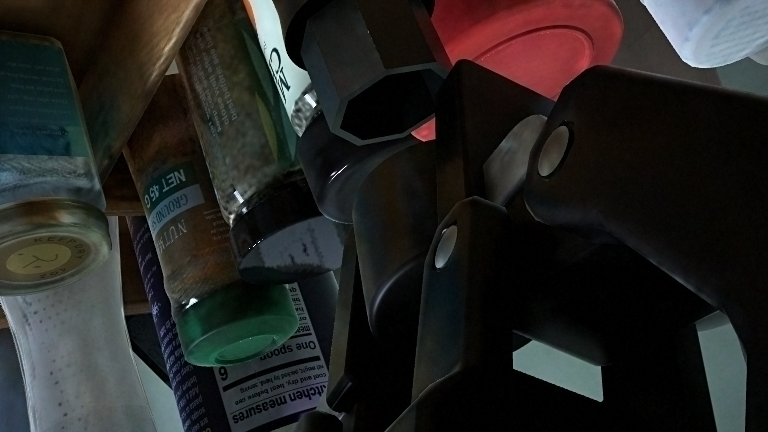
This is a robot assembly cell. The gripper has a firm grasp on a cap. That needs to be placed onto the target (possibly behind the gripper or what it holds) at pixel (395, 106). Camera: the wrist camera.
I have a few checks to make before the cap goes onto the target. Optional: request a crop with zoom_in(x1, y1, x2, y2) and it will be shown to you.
zoom_in(260, 0, 620, 360)
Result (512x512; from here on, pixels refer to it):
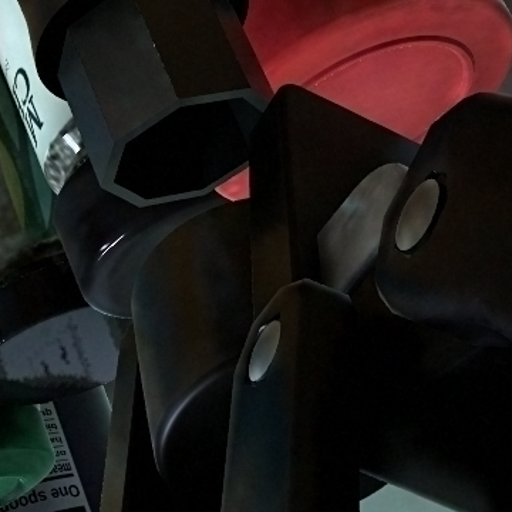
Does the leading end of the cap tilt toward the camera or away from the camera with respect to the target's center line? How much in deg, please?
away, 22°
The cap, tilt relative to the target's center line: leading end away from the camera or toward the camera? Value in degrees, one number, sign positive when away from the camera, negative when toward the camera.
22
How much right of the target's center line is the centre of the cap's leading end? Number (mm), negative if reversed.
0.1
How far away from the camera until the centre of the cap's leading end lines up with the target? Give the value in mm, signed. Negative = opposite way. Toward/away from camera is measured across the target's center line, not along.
-0.1
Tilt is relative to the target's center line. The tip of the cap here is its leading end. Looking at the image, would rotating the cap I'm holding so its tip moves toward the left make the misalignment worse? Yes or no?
No
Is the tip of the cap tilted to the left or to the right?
The tip is tilted to the right.
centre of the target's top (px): (192, 151)
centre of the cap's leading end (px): (254, 292)
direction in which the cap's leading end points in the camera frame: [-0.16, -0.69, 0.71]
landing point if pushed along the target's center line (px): (193, 151)
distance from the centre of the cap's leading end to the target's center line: 0.2 mm
